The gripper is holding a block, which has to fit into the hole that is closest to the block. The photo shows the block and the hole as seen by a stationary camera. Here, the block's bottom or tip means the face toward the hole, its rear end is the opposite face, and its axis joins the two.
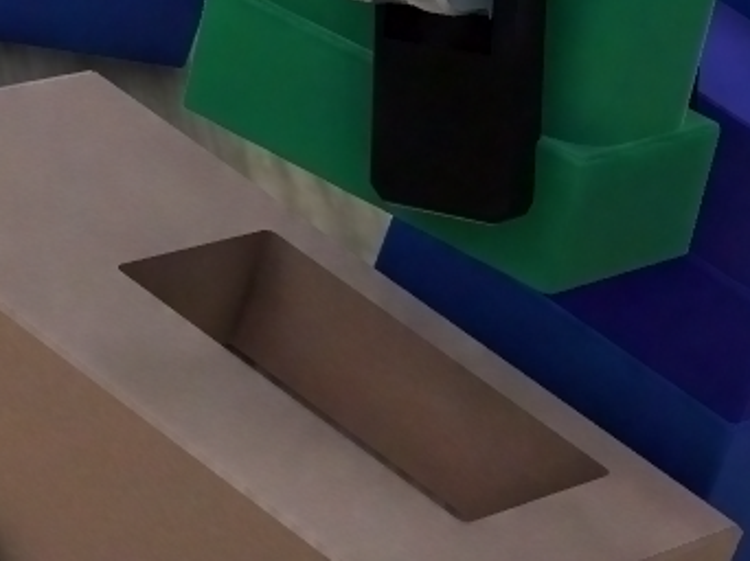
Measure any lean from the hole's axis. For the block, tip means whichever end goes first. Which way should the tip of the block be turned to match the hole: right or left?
Left
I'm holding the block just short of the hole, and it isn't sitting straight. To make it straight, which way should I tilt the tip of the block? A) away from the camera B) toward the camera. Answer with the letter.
A
